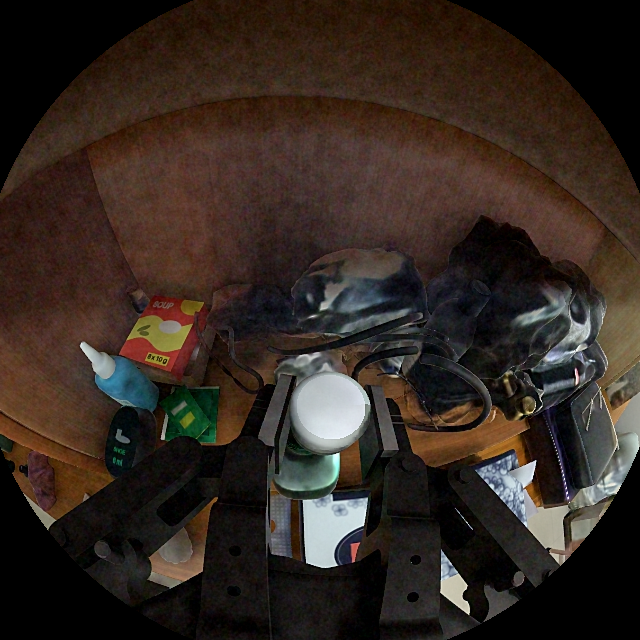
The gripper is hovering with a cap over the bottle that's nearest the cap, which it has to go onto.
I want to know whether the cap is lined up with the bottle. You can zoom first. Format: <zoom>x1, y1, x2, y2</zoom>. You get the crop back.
<zoom>240, 390, 390, 540</zoom>
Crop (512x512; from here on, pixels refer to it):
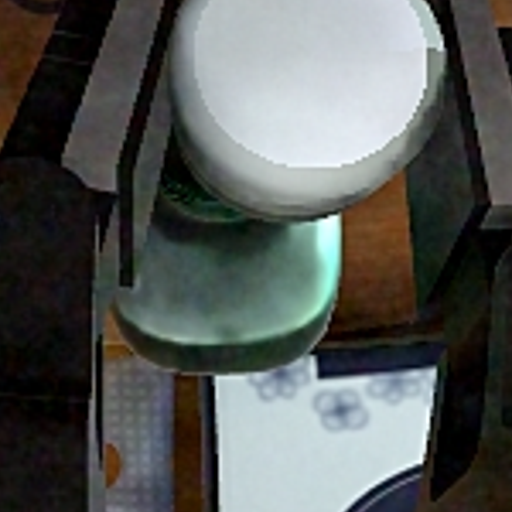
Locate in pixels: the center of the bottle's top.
(220, 125)
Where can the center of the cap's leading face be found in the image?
(289, 109)
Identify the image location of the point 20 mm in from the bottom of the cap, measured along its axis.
(308, 65)
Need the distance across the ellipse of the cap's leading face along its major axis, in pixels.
233 px
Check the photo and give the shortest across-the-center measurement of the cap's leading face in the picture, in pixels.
218 px
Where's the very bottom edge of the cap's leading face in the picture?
(290, 224)
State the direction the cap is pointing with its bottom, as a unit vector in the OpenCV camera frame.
[-0.08, 0.63, 0.77]
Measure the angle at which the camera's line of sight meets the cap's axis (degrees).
16°
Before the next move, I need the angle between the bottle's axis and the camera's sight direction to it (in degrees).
13°
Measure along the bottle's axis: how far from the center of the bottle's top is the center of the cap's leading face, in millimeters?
Hard to tell when looking along the axis: roughly 0 to 10 mm. A look from the side would help.
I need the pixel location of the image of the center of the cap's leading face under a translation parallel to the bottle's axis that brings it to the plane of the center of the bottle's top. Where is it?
(284, 124)
